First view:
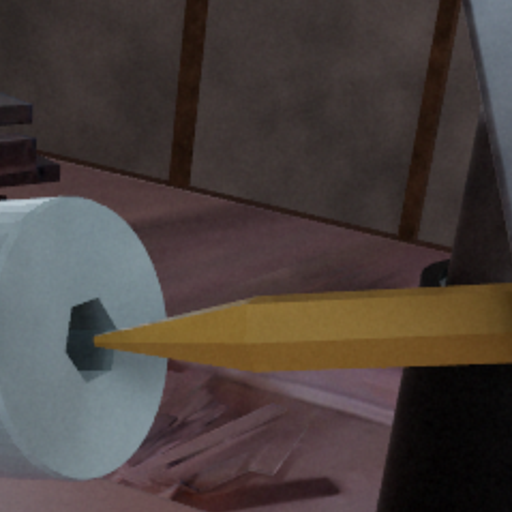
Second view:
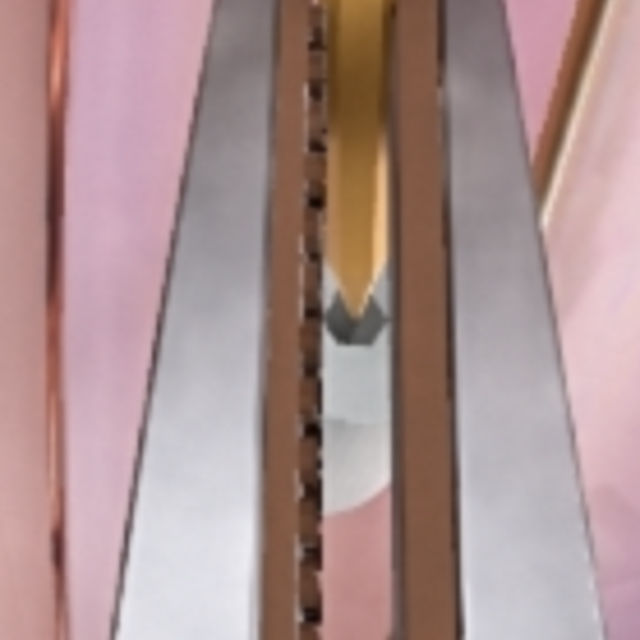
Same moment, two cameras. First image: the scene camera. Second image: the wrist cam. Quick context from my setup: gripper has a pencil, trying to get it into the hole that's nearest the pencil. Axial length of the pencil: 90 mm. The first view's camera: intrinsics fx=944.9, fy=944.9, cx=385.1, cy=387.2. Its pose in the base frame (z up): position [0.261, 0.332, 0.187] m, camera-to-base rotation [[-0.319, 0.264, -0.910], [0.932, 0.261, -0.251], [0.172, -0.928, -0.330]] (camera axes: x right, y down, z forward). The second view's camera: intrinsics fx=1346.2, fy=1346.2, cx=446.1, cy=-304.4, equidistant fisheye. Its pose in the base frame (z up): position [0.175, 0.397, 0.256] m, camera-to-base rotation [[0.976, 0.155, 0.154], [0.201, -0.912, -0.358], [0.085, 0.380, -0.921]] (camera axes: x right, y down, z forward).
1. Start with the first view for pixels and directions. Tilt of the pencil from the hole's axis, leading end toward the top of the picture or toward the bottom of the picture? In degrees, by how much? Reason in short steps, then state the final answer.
Leading end at [96, 340]
30 mm back along its center line: [454, 325]
If it were straight, that would be at [442, 336]
The difference has a component of 11.3 px toward the top of the picture
At about 13.29 px/mm, that's 11.3 / 13.29 = 0.9 mm
Its back end leans asin(0.9 / 30) = 2° that way, so its leading end points toward the bottom of the picture
Answer: Down, 2 deg

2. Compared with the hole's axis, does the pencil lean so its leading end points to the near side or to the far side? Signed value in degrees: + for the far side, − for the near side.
-9

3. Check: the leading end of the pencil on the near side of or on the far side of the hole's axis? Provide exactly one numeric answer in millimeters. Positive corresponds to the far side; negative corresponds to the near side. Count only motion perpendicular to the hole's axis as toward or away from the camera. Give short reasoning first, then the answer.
The first view: leading end at [96, 340], hole at [92, 339]
The second view: leading end at [354, 316], hole at [353, 318]
Let g be the gap along the axis, d the offset away from the first view's camera, and s the offset downward in the first view
s ≈ 0.1 mm
In the first view it looks 0.3 mm out along the axis: 0.8 g + 0.59 d = 0.3
In the second view it looks 0.0 mm across the axis (right is positive): -1.0 d - 0.1 s = 0.0
Solving: g = 0.4 mm, d = 0.0 mm
Answer: 0.0

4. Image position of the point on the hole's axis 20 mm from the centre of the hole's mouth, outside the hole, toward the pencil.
[311, 336]

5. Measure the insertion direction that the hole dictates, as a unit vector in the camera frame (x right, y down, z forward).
[-0.94, -0.01, 0.33]

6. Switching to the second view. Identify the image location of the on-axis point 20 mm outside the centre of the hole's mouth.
[388, 228]

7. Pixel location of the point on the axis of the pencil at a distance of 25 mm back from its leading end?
[356, 195]

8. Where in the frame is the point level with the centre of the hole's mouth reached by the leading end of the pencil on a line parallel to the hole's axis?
[354, 317]

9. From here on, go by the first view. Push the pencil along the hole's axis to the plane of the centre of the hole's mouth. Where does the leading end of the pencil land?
[92, 340]

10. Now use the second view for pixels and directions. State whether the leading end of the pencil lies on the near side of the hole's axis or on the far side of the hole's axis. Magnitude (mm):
Far side, 0.1 mm
